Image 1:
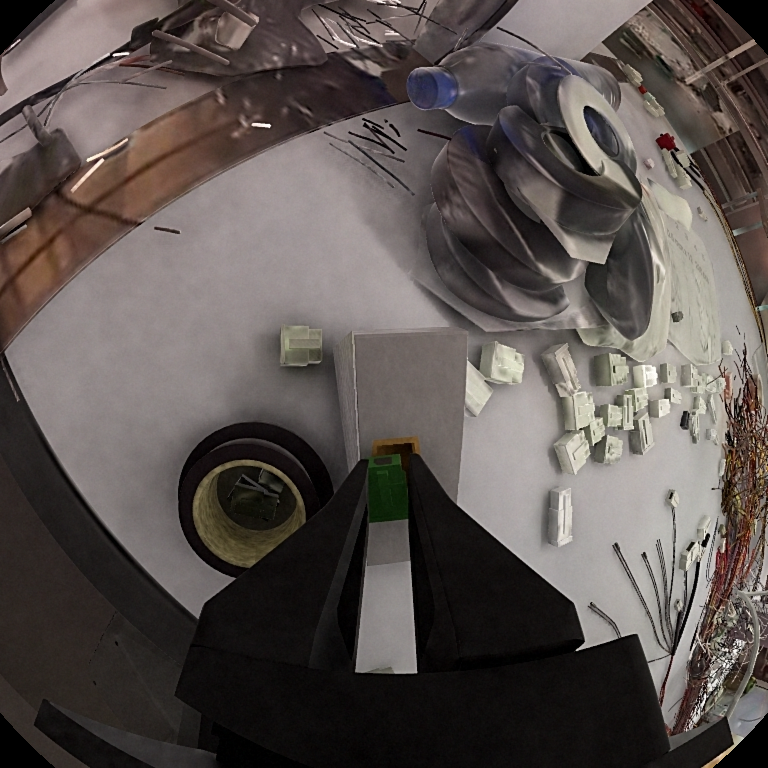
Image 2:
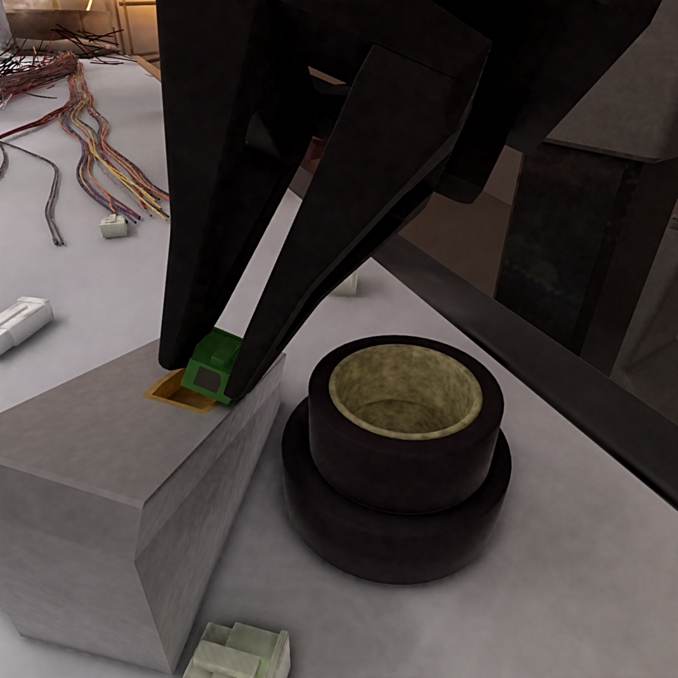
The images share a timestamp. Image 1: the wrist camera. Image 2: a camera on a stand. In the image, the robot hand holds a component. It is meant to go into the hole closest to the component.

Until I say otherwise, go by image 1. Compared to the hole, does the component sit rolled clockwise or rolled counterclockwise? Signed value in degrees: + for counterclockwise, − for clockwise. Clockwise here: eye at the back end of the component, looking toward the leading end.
7
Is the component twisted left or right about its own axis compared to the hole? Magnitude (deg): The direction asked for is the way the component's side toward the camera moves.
7° left
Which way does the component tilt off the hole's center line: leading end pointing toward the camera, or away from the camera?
away
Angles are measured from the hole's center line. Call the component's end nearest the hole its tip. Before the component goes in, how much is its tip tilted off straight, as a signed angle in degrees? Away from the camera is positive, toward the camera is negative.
+4°
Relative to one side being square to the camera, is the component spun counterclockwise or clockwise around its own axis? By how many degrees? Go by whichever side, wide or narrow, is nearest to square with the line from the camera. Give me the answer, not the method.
9° counterclockwise
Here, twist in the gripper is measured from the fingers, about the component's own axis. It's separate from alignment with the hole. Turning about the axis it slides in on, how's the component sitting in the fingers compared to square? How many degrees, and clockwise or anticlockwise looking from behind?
8 degrees anticlockwise
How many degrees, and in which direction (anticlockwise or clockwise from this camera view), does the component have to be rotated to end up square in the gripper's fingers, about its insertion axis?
8°, clockwise
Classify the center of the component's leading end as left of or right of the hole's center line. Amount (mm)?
4.4 mm left
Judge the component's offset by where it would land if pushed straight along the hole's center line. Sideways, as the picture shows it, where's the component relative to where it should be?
Too far left
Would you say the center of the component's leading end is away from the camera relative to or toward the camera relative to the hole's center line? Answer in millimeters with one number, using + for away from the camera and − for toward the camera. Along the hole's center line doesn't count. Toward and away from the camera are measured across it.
1.0
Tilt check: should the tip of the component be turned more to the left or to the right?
left
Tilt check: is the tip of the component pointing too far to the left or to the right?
right
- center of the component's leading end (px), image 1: x=386, y=481
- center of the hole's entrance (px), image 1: x=396, y=471
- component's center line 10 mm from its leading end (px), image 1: x=385, y=497
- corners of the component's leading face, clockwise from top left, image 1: x=361, y=457, x=402, y=452, x=409, y=503, x=370, y=507
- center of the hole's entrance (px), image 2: x=196, y=386
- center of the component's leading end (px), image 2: x=215, y=380
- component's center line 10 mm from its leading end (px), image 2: x=228, y=346
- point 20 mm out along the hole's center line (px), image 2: x=209, y=312
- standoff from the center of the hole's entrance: 2.3 mm
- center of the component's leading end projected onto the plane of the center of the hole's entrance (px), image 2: x=214, y=388
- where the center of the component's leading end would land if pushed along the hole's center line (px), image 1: x=385, y=477
